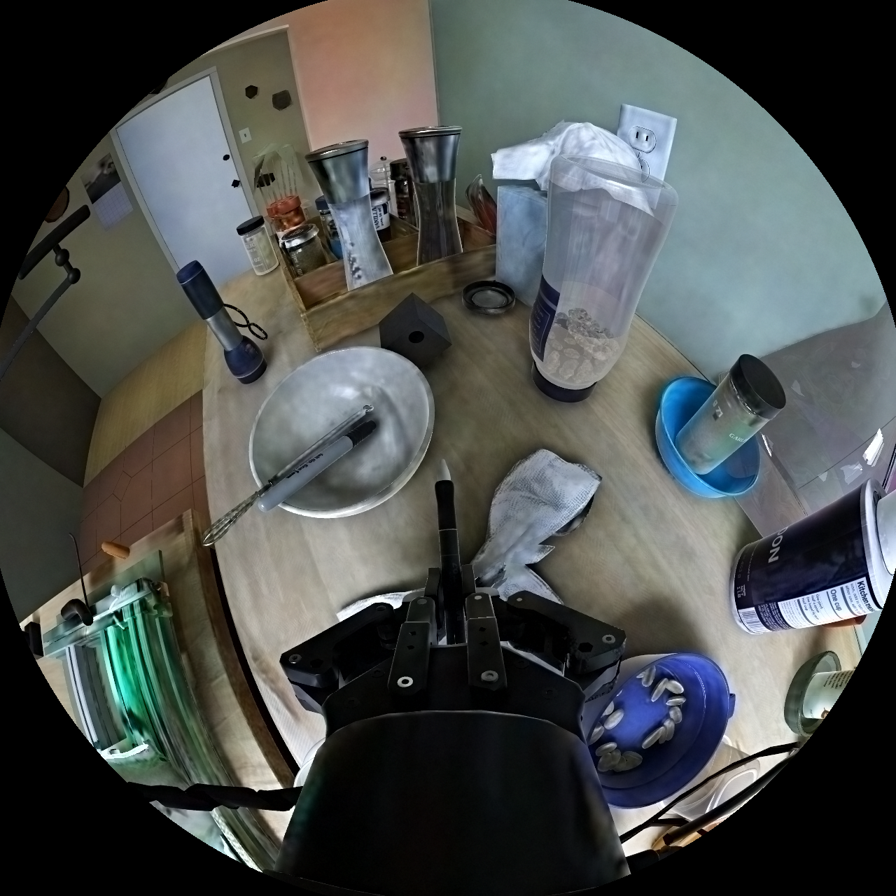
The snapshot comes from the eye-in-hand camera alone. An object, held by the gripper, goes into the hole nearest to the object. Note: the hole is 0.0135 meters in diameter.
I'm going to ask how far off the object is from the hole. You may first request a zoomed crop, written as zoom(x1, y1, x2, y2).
zoom(300, 320, 580, 600)
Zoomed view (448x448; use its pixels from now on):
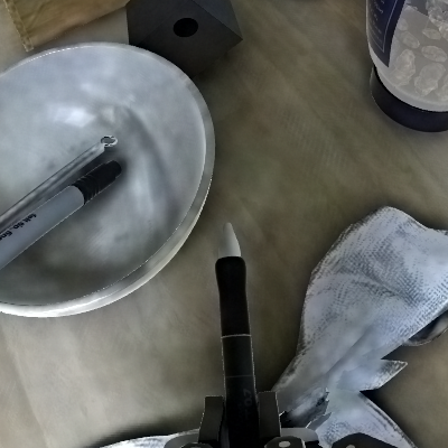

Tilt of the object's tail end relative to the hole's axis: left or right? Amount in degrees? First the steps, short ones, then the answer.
Leading end at (227, 223)
50 mm back along its center line: (237, 349)
If it were straight, that would be at (254, 343)
The difference has a component of 18.2 px left
At about 2.74 px/mm, that's 18.2 / 2.74 = 6.6 mm
Its tail end leans asin(6.6 / 50) = 8° that way, so its leading end points right
Final answer: left, 8 degrees

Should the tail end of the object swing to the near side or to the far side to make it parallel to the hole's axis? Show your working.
If it were straight, the object would be seen about 62° from end-on
It's seen about 70° from end-on
Its tail end leans 70 - 62 = 8° to the far side, so its leading end points to the near side
Final answer: near side

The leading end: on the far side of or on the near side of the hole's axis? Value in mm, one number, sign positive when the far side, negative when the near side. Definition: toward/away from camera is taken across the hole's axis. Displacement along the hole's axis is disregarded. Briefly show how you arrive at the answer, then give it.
Leading end at (227, 223), hole at (185, 27)
Gap along the axis ≈ 117.9 mm
Pushed straight in, it lands at (185, 31)
Its miss has a component of 3.4 px to the far side
Scale that way ≈ 1.41 px/mm
Offset = 3.4 / 1.41 = 2.4 mm
Final answer: 2.4
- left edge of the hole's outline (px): (173, 30)
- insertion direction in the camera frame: [-0.20, -0.85, 0.49]
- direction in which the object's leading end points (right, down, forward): [-0.08, -0.93, 0.37]
